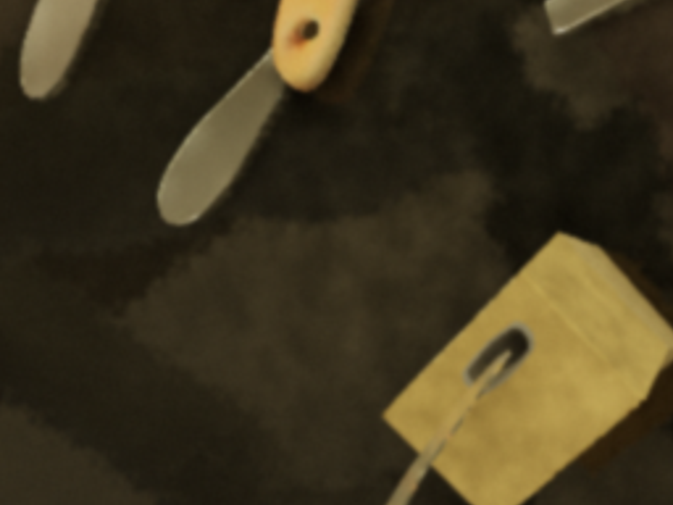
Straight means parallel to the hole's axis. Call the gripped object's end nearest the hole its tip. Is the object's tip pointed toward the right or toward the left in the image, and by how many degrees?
Toward the left, 7°

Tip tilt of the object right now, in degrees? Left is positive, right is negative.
+7°

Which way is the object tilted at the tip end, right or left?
Left

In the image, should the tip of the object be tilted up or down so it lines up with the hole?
up

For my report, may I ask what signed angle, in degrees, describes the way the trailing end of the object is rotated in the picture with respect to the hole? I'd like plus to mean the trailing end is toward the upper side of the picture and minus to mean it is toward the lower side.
+4°

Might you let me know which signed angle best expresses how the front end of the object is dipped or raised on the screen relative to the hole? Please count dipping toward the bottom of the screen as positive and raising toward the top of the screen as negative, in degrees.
+4°
